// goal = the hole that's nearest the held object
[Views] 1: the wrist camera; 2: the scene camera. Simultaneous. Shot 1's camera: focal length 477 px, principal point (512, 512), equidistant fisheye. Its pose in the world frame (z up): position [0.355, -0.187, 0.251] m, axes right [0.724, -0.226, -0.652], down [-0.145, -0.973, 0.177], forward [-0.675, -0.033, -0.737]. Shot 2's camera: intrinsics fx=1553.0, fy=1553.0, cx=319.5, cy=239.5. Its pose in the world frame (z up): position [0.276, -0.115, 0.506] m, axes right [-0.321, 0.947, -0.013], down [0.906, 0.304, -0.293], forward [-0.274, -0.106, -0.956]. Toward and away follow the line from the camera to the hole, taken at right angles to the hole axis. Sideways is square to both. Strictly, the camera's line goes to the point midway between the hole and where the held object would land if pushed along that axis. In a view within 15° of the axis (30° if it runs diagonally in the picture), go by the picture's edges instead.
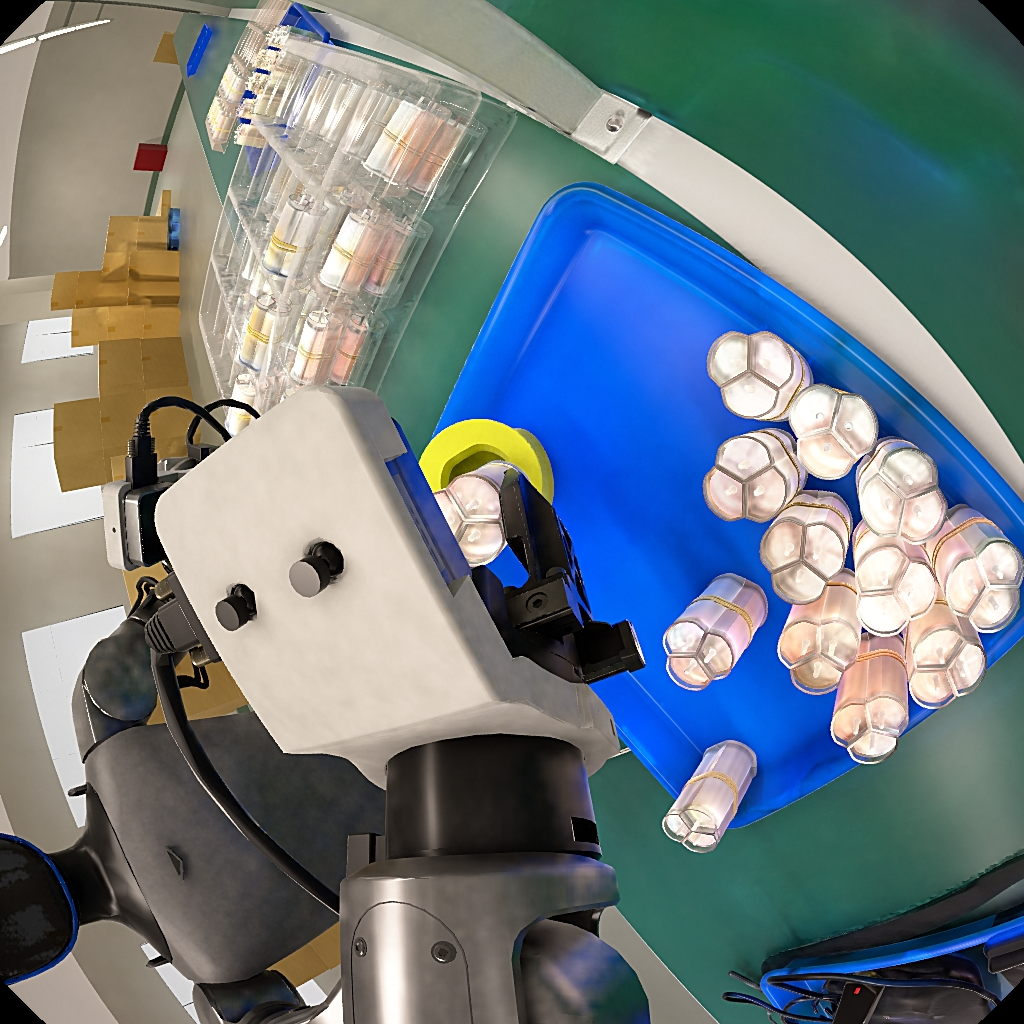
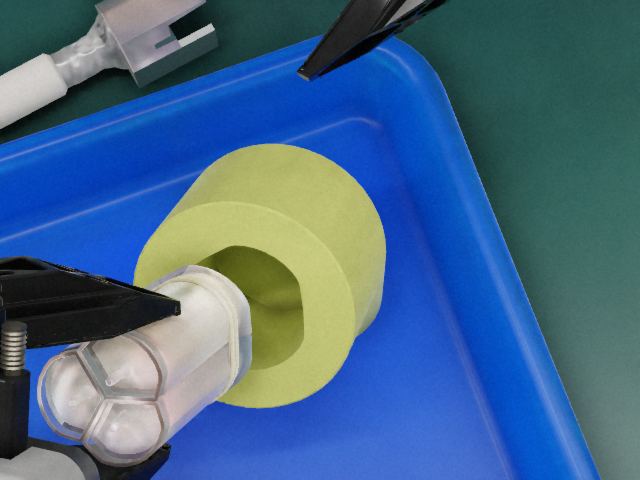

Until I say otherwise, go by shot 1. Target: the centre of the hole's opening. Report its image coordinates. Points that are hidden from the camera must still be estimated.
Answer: (478, 481)
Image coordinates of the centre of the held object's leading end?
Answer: (496, 499)
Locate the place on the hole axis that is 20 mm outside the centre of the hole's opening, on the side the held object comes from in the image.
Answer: (476, 480)
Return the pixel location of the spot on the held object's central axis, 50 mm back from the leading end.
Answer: (472, 515)
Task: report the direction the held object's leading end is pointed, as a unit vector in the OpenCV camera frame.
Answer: [0.16, -0.15, 0.98]
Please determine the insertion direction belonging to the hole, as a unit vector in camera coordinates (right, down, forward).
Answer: [-0.02, -0.03, 1.00]
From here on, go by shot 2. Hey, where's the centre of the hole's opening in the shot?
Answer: (241, 308)
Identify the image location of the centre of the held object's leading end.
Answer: (192, 331)
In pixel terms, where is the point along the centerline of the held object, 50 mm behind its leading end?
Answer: (126, 382)
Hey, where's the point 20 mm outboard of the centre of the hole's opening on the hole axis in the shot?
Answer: (221, 341)
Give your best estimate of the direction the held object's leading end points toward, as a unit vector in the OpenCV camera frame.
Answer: [0.26, -0.20, 0.95]
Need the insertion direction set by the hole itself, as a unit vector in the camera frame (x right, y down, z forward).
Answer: [0.23, -0.41, 0.88]
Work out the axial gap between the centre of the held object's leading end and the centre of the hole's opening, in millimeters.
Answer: 8.5 mm
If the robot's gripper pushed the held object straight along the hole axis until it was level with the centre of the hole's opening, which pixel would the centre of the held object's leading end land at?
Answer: (201, 317)
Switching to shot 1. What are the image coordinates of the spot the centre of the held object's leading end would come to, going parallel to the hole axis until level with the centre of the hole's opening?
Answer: (496, 499)
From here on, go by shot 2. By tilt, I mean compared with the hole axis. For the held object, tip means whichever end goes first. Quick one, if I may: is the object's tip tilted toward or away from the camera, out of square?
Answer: Away
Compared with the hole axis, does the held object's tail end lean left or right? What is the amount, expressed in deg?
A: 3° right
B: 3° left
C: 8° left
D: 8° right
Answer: C
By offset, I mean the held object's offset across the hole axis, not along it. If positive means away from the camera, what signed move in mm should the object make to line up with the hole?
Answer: -9.8 mm
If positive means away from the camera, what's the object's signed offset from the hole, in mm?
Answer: +9.8 mm
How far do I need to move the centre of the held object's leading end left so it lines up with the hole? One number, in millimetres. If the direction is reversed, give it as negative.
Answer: -8.3
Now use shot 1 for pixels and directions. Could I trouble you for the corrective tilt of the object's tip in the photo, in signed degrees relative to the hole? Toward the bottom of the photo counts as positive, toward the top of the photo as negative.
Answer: +7°
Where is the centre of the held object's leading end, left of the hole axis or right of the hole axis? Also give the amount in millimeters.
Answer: Right, 9.2 mm
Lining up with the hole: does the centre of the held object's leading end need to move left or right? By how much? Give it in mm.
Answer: Left, 9.2 mm
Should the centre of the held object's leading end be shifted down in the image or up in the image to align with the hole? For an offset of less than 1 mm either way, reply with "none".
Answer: Up
